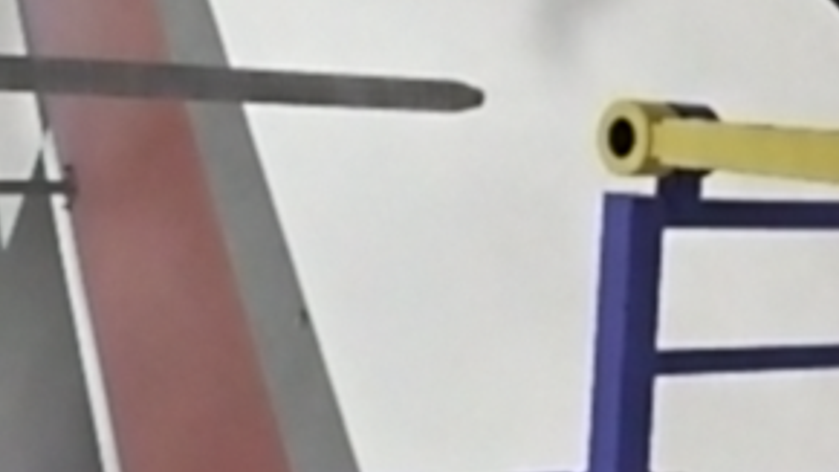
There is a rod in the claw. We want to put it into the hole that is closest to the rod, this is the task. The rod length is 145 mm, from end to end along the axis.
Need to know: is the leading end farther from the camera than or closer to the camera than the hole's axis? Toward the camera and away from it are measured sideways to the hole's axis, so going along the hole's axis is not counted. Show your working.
Leading end at (480, 98), hole at (621, 137)
Gap along the axis ≈ 26.9 mm
Pushed straight in, it lands at (604, 103)
Its miss has a component of 17.6 px farther from the camera
Scale that way ≈ 3.68 px/mm
Offset = 17.6 / 3.68 = 4.8 mm
Answer: Farther
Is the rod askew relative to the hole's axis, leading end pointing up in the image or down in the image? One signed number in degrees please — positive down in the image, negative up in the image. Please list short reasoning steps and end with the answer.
Leading end at (480, 98)
50 mm back along its center line: (213, 84)
If it were straight, that would be at (220, 85)
The difference has a component of 1.9 px up in the image
At about 6.1 px/mm, that's 1.9 / 6.1 = 0.3 mm
Its rear end leans asin(0.3 / 50) = 0° that way
Answer: 0
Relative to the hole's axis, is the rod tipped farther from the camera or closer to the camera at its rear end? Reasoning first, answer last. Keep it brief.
Leading end at (480, 98)
50 mm back along its center line: (213, 84)
If it were straight, that would be at (220, 85)
The difference has a component of 6.5 px farther from the camera
At about 2.42 px/mm, that's 6.5 / 2.42 = 2.7 mm
Its rear end leans asin(2.7 / 50) = 3° that way, so its leading end points closer to the camera
Answer: Farther
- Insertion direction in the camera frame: [0.93, 0.04, 0.36]
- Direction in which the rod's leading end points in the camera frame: [0.95, 0.05, 0.31]
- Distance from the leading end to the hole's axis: 7.7 mm
